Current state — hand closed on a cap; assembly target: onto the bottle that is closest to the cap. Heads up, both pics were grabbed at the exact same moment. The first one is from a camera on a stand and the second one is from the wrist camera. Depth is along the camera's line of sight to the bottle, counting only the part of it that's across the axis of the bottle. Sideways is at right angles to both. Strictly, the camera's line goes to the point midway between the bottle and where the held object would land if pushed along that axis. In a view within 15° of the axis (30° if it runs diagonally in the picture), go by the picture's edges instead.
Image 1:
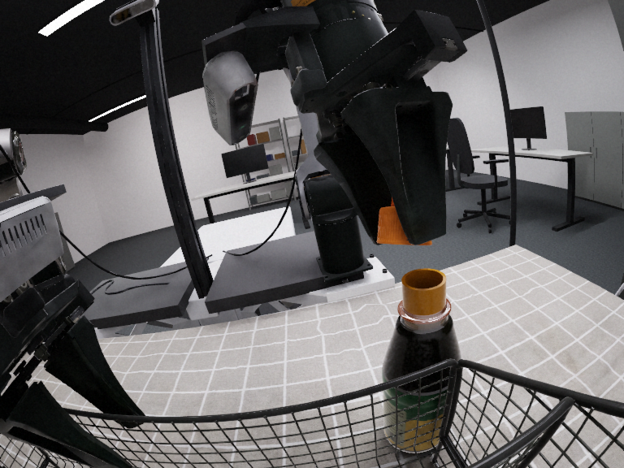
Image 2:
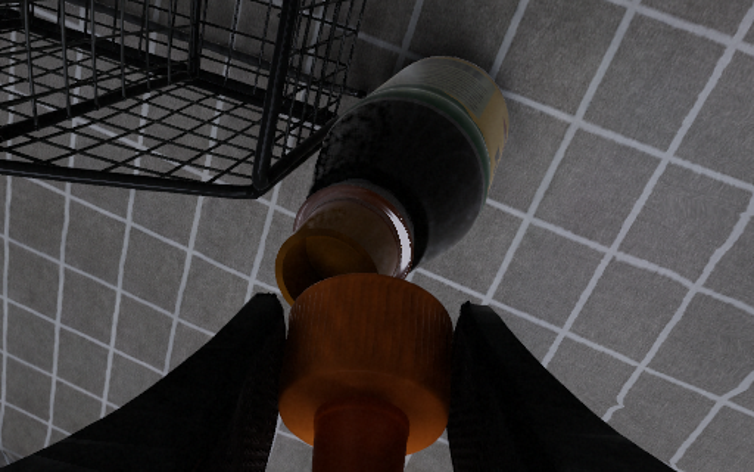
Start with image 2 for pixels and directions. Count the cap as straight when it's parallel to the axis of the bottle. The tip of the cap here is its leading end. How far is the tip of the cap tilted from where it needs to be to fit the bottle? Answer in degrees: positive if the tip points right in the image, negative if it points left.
-18.2°
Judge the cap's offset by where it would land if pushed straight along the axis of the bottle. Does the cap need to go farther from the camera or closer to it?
Farther from the camera, by 7.6 mm.
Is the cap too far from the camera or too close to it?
Too close to the camera, by 7.6 mm.
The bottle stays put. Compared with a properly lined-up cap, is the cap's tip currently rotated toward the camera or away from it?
The tip is rotated 11.0° toward the camera.
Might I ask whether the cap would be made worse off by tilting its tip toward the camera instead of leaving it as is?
Yes
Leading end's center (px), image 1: [404, 244]
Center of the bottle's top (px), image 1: [424, 278]
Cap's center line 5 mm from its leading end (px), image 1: [404, 235]
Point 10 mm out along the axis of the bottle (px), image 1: [423, 262]
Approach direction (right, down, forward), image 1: [0.19, 0.94, 0.29]
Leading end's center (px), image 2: [370, 328]
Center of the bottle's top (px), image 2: [326, 279]
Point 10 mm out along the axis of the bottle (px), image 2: [309, 301]
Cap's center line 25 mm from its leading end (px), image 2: [358, 448]
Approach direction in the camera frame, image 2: [0.27, -0.40, 0.87]
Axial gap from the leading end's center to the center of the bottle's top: 1.67 cm
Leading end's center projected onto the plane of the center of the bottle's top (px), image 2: [392, 287]
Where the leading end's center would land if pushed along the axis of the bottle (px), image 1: [406, 270]
